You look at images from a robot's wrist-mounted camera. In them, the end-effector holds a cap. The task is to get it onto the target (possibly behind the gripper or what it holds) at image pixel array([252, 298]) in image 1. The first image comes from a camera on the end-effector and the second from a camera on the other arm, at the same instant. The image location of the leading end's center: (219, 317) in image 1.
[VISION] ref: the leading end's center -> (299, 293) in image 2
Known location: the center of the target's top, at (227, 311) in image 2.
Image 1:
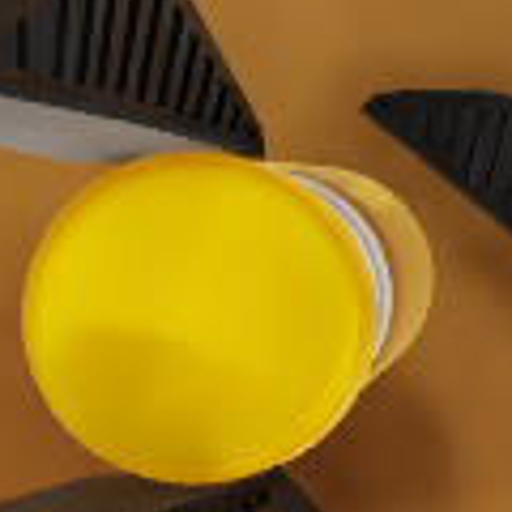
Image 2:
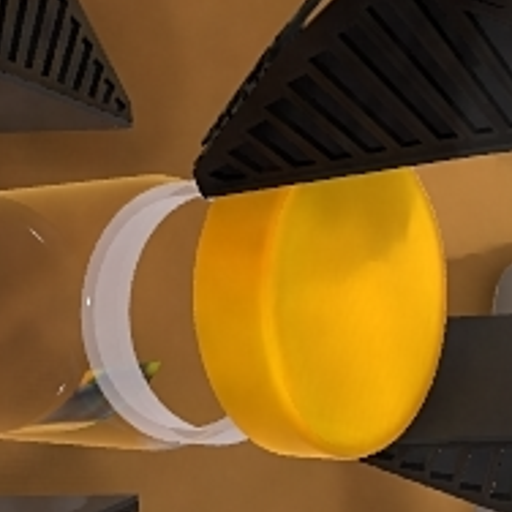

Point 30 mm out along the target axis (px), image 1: (201, 315)
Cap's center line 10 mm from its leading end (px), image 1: (194, 317)
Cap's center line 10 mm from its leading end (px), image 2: (358, 293)
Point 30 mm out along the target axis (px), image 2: (386, 309)
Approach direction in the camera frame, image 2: [-0.85, 0.03, 0.53]
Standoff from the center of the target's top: 14.0 mm
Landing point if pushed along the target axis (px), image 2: (228, 295)
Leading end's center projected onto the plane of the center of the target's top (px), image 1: (242, 309)
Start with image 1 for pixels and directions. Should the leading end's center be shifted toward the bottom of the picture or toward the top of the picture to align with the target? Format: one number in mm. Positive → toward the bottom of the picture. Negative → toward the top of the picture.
-1.6
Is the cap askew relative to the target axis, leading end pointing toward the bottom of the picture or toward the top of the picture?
Down
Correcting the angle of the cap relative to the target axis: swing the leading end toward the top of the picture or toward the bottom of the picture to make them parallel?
Up
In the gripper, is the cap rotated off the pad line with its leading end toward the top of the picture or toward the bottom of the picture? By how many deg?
Down, 1°
